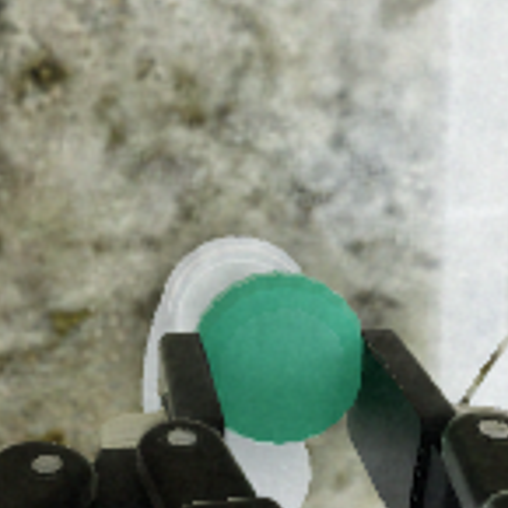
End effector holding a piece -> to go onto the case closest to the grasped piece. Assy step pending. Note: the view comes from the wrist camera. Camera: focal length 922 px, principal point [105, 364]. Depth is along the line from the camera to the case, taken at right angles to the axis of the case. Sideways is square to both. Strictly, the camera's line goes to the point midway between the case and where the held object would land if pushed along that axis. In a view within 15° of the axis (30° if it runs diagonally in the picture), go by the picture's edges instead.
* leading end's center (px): [274, 354]
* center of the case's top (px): [239, 320]
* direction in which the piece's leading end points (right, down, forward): [0.05, -0.27, 0.96]
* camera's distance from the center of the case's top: 17.9 cm

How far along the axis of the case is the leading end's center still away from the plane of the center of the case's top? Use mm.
Unclear from nearly end-on: about 2 to 21 mm. A look from the side would help.
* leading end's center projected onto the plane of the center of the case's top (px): [270, 344]

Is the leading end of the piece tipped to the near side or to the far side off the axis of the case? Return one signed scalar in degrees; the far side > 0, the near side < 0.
1

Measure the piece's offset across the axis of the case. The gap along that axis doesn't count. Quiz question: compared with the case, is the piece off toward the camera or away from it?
Away from it

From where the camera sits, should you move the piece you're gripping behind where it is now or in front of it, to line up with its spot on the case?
In front
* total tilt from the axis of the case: 1°
